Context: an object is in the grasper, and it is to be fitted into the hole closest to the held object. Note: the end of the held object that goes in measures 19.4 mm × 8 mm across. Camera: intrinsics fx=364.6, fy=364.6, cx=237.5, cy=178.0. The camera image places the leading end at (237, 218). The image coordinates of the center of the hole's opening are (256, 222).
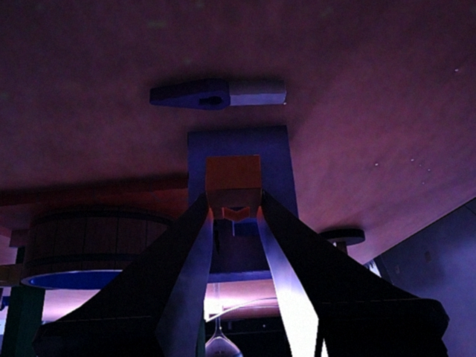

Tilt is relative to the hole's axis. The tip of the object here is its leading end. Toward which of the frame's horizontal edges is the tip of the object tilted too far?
Toward the bottom edge
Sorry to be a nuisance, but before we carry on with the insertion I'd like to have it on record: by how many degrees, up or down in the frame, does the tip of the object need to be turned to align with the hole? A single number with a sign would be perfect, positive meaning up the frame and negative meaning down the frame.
+9°
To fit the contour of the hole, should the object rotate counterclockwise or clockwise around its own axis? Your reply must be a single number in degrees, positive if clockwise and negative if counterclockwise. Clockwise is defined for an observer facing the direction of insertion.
-2
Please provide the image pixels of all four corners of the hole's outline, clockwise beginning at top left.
(232, 213), (279, 209), (281, 233), (233, 236)
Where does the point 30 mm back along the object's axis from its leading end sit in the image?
(234, 185)
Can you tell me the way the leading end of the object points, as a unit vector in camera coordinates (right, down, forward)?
[0.03, 0.51, 0.86]
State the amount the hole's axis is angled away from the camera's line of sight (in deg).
15 deg
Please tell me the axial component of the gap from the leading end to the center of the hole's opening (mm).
10.3 mm
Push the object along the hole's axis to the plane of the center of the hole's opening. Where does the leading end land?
(237, 224)
